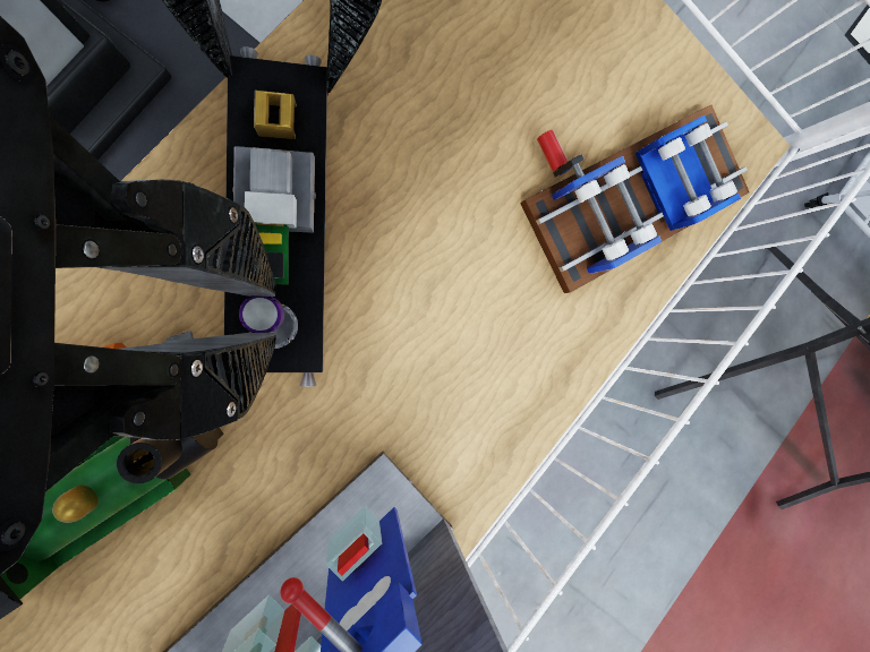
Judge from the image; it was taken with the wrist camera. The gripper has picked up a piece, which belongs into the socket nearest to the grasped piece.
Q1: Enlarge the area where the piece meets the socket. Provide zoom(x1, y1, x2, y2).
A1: zoom(190, 250, 310, 370)
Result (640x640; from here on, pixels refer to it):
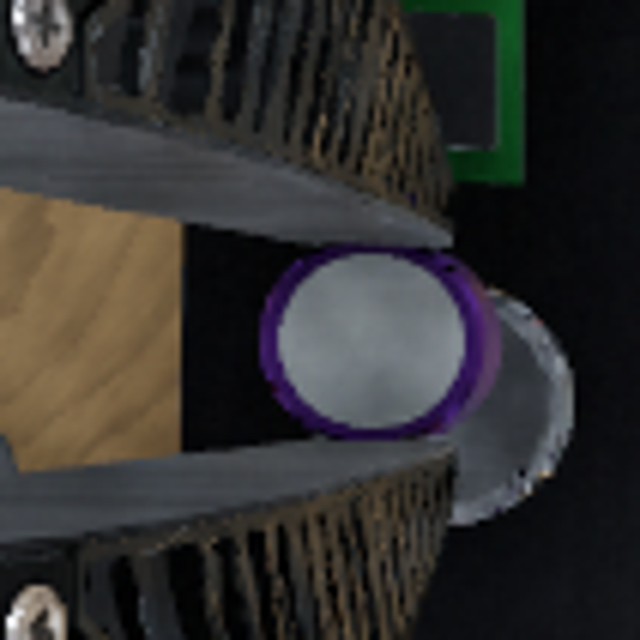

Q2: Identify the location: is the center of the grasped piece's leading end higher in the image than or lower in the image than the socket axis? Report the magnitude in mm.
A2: 5 mm higher

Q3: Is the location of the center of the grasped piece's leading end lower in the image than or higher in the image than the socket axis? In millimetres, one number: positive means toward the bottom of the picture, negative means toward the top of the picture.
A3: -5

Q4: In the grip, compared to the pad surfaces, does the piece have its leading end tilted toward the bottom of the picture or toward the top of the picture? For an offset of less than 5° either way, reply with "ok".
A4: ok

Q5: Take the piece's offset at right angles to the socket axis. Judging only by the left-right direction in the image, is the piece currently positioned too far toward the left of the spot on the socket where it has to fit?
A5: Yes

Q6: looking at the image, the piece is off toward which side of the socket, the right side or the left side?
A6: the left side

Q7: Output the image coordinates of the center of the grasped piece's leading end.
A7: (395, 342)

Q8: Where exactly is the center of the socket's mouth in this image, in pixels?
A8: (437, 402)

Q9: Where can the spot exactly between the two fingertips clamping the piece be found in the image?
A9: (397, 341)

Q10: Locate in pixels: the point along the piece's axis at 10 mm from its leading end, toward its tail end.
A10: (372, 341)

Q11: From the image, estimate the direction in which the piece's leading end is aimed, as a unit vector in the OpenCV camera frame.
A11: [-0.18, -0.01, 0.98]

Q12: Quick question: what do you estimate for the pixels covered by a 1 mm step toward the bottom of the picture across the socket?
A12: 10.8

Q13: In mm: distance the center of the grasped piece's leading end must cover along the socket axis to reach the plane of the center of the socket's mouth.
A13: Hard to tell when looking along the axis: roughly 0 to 16 mm. A look from the side would help.

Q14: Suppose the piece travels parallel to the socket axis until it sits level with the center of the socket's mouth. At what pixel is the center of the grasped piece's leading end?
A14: (420, 344)

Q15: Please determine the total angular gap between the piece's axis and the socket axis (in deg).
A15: 0
